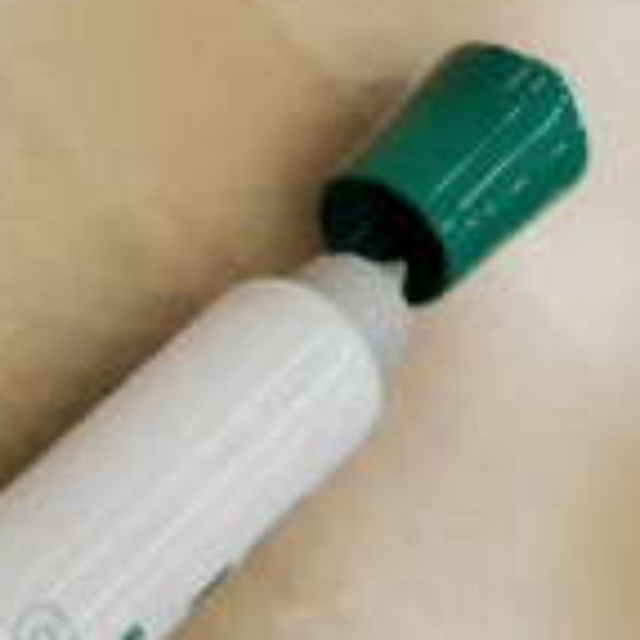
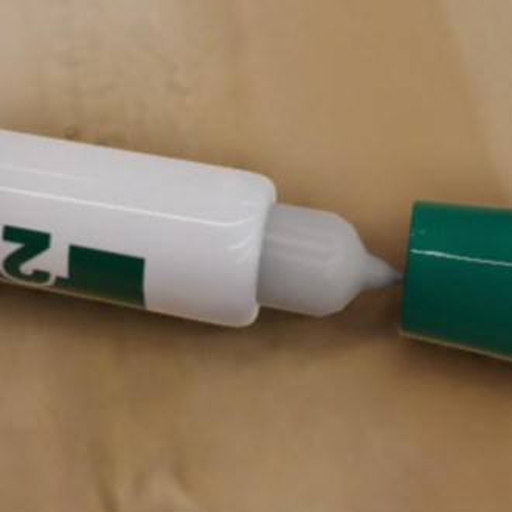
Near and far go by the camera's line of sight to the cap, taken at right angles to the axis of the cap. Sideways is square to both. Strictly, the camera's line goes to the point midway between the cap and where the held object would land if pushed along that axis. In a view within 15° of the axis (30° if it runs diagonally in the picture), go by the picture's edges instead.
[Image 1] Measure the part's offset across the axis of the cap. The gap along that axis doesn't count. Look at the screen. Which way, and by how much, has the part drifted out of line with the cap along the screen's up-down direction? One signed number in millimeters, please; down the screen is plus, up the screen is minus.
+3 mm
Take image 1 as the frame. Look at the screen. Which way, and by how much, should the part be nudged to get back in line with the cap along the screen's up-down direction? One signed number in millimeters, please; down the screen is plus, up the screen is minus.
-3 mm
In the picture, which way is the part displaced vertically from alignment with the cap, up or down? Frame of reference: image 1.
Down
